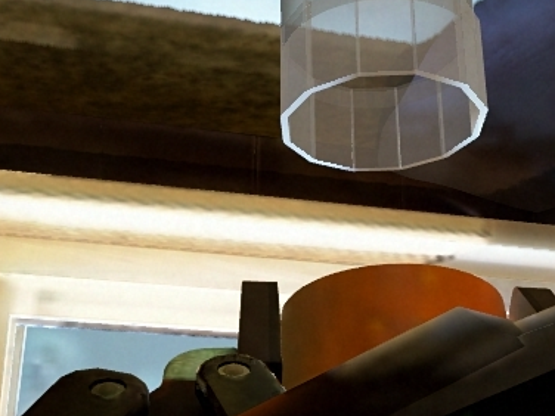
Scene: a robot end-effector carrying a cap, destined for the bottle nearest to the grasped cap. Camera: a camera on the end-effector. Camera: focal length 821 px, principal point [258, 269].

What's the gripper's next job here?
Swing the cap's rear end 8° away from the camera, pivoting on its leading end. Move the cap 16.7 mm towards the camera. Then guide it straight on.
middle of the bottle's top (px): [381, 126]
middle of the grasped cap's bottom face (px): [390, 313]
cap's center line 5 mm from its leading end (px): [392, 336]
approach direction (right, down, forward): [0.01, -0.94, 0.33]
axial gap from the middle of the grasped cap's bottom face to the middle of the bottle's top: 34.1 mm
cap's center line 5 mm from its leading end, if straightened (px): [391, 337]
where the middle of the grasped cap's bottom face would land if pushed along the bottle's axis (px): [384, 163]
